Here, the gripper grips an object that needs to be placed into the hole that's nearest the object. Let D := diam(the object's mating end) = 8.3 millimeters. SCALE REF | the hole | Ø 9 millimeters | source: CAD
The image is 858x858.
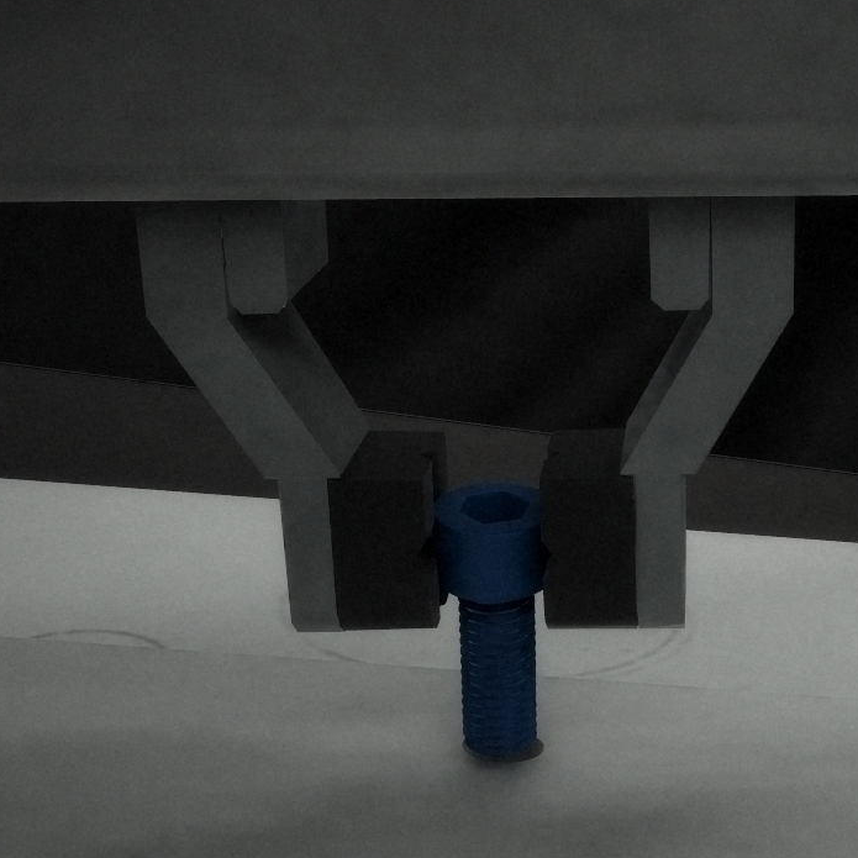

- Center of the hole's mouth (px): (503, 744)
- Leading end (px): (500, 736)
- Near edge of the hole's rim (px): (502, 761)
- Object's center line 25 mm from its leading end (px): (493, 535)
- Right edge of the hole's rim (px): (543, 746)
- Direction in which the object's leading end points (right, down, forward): [-0.02, 0.90, 0.44]
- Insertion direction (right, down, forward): [-0.08, 0.96, 0.28]
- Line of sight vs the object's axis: 57°
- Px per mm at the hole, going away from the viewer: 3.6
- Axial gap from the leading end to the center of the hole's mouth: 2 mm
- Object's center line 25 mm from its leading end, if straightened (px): (511, 522)
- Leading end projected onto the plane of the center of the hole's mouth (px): (498, 756)

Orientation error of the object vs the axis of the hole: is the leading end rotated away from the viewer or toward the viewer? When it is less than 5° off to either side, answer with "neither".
Away

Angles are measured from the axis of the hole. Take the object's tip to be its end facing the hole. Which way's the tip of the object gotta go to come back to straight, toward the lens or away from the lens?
Toward

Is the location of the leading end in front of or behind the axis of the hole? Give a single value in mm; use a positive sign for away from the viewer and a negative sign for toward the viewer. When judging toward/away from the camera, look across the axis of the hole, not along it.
-3

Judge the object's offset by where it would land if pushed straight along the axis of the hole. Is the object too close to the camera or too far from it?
Too close
